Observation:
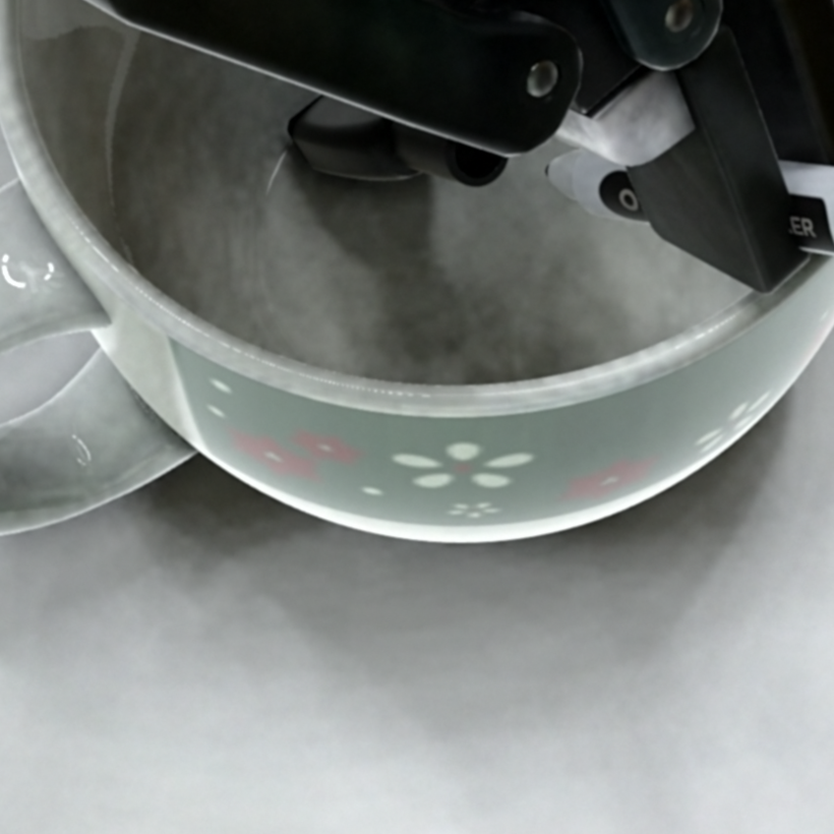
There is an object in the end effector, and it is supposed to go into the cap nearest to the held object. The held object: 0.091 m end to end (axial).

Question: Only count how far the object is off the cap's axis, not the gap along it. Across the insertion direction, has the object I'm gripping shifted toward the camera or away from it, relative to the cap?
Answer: It has shifted away from the camera.

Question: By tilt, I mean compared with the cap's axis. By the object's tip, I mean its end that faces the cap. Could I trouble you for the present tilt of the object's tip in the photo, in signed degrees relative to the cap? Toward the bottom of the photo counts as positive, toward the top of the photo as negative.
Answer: +4°
